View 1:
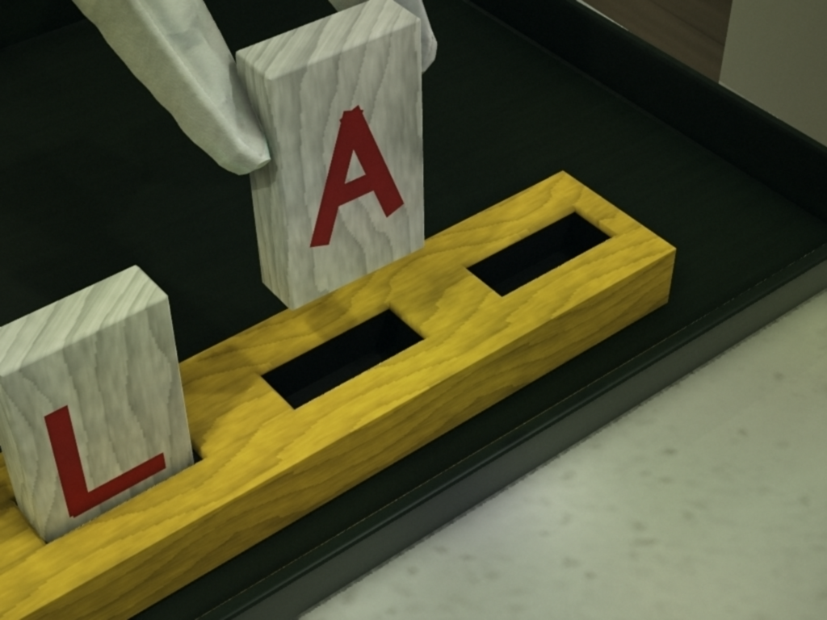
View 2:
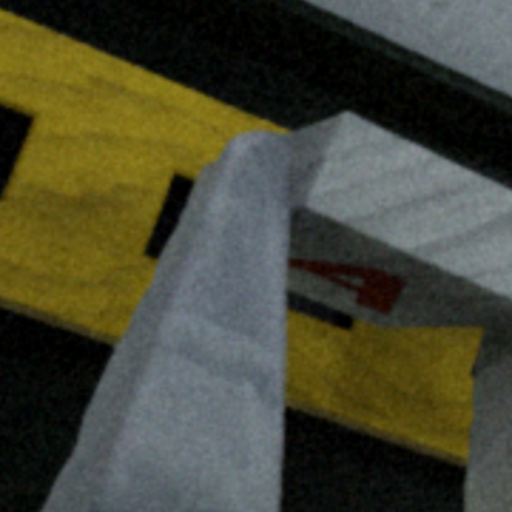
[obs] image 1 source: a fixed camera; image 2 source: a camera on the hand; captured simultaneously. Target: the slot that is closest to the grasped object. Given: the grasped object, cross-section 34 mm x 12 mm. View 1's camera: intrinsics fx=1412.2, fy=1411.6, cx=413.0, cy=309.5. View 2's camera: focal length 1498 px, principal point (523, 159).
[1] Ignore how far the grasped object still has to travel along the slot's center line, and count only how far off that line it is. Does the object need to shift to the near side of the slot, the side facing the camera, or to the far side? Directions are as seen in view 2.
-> far
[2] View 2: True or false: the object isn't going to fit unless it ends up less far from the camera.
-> False
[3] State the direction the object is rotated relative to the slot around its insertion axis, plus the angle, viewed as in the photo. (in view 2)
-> clockwise, 2°
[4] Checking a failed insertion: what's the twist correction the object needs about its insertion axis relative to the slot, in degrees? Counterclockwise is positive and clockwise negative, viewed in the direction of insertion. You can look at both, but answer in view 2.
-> 2°
